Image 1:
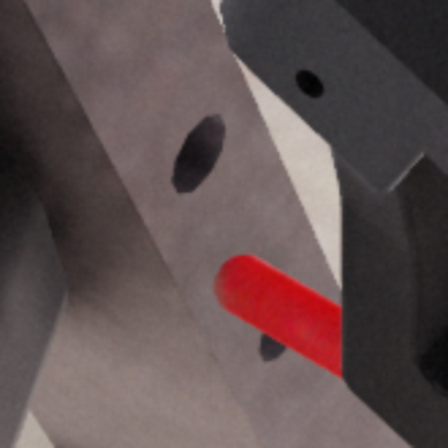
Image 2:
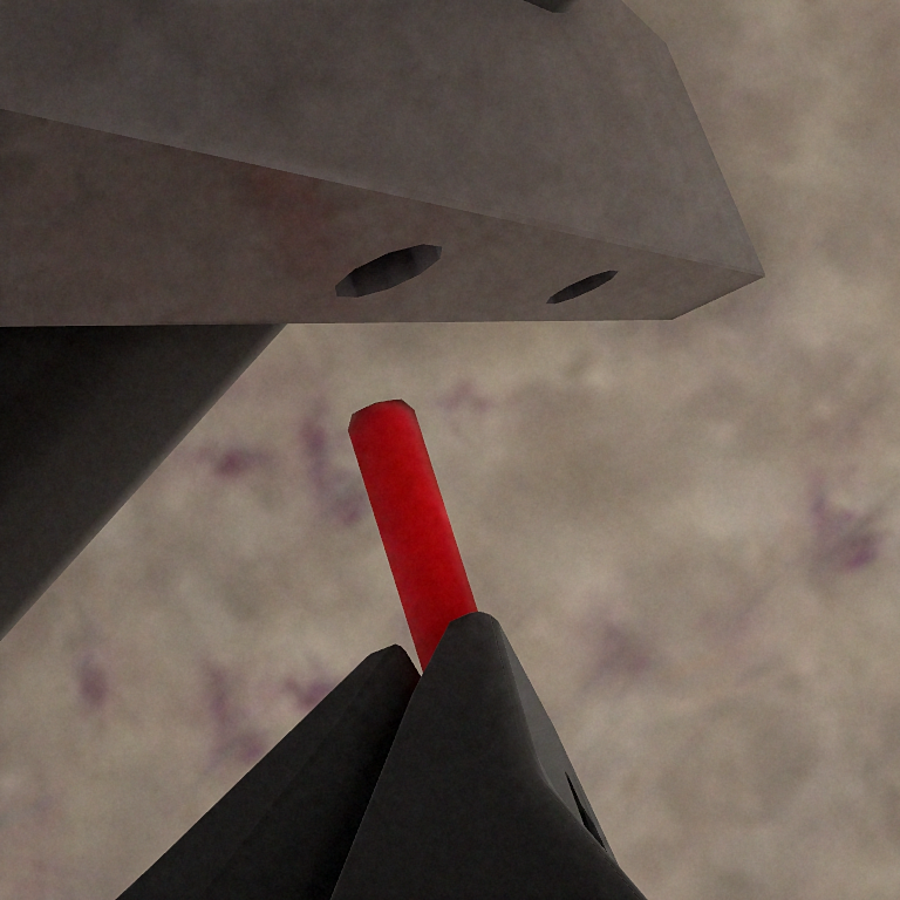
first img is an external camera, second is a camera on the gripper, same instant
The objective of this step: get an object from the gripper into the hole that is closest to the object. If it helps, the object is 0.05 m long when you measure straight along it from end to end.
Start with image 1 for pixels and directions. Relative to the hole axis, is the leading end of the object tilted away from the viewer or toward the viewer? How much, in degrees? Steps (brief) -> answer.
If it were straight, the object would be seen about 65° from end-on
It's seen about 62° from end-on
Its tail end leans 65 - 62 = 3° toward the viewer, so its leading end points away from the viewer
=> 3° away

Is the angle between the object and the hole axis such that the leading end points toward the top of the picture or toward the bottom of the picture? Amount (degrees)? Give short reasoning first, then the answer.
Leading end at (224, 273)
10 mm back along its center line: (299, 318)
If it were straight, that would be at (303, 315)
The difference has a component of 4.4 px toward the bottom of the picture
At about 9.83 px/mm, that's 4.4 / 9.83 = 0.4 mm
Its tail end leans asin(0.4 / 10) = 2° that way, so its leading end points toward the top of the picture
=> 2° up
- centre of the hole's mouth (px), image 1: (199, 154)
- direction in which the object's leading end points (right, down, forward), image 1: [-0.82, -0.46, 0.35]
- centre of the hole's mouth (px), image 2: (388, 272)
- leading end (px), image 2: (375, 402)
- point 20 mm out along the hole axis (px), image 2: (483, 509)
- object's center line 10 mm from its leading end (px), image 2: (409, 511)
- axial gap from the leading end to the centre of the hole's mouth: 7.9 mm
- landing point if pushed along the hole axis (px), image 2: (342, 319)
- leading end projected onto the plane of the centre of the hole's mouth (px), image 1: (161, 240)

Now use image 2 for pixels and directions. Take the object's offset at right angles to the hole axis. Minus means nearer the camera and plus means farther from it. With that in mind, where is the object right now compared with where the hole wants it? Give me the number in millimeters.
+8.5 mm

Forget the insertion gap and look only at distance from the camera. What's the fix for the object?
Move it toward the camera.
